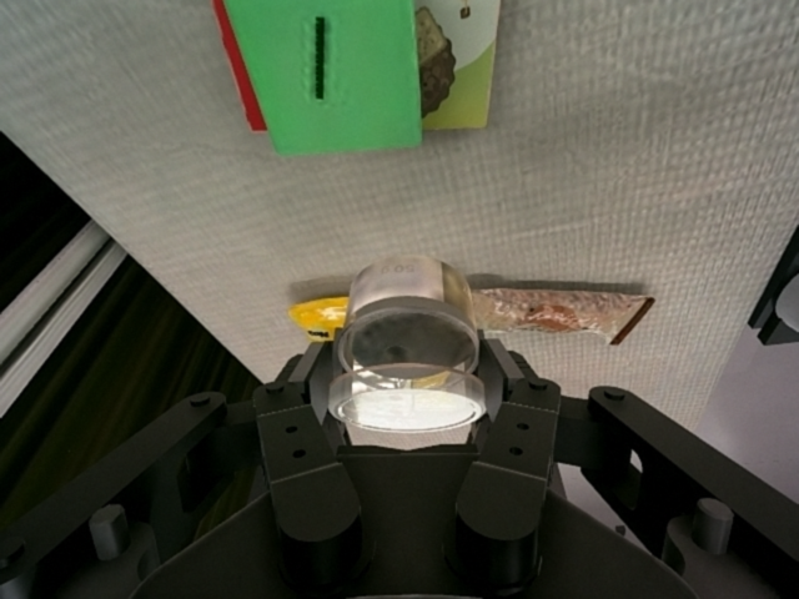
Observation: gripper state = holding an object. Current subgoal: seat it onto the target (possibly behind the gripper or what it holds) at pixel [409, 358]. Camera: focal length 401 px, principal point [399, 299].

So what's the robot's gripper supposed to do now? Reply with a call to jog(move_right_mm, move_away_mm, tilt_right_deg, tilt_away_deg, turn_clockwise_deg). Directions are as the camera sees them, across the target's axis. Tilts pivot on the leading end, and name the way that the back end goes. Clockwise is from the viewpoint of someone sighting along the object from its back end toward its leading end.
jog(0.6, -6.4, -1, -12, 0)
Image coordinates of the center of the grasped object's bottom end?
[407, 394]
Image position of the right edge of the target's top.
[481, 358]
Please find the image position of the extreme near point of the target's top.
[409, 309]
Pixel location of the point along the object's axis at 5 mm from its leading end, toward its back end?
[407, 406]
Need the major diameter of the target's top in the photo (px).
144 px
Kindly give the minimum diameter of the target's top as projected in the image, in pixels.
86 px
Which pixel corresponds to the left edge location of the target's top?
[337, 357]
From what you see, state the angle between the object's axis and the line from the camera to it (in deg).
71.1°
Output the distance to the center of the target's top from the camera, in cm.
16.7 cm
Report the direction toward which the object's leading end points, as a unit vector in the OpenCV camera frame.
[0.01, -0.85, 0.53]
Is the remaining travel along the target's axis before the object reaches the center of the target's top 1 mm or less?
no
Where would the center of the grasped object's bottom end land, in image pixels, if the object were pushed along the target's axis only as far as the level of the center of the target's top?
[407, 366]
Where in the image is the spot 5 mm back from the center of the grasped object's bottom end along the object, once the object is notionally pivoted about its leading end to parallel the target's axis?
[407, 405]
